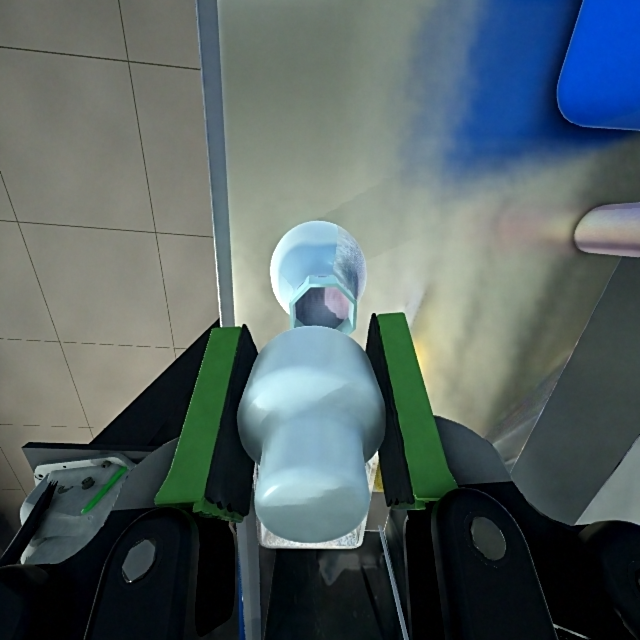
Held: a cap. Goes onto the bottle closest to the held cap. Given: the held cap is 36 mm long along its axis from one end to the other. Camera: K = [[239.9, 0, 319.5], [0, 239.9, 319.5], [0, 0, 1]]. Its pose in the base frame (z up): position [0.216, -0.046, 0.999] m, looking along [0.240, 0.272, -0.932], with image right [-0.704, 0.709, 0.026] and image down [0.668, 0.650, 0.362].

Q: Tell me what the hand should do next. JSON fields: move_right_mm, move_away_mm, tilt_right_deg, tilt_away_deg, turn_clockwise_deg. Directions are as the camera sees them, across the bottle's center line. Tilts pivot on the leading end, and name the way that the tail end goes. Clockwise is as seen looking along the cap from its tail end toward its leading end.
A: {"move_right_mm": 4.6, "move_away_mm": -7.3, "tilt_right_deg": 0, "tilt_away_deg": -1, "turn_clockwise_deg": 0}
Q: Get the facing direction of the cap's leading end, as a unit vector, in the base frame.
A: [-0.01, -0.02, -1.00]
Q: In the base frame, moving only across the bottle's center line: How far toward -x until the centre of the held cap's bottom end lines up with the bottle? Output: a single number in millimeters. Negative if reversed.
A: +8.3
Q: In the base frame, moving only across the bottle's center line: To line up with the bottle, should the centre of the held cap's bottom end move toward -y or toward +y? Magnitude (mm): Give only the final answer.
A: -y, 2.2 mm
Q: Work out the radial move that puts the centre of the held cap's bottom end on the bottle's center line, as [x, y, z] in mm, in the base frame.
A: [-8.3, -2.2, 0.0]
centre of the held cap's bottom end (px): (312, 377)
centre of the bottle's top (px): (323, 317)
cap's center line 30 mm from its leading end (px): (312, 476)
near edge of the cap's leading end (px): (309, 323)
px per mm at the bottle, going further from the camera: 2.3
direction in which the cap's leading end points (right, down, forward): [-0.03, -0.38, 0.92]
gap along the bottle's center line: 30.9 mm
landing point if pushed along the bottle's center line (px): (312, 333)
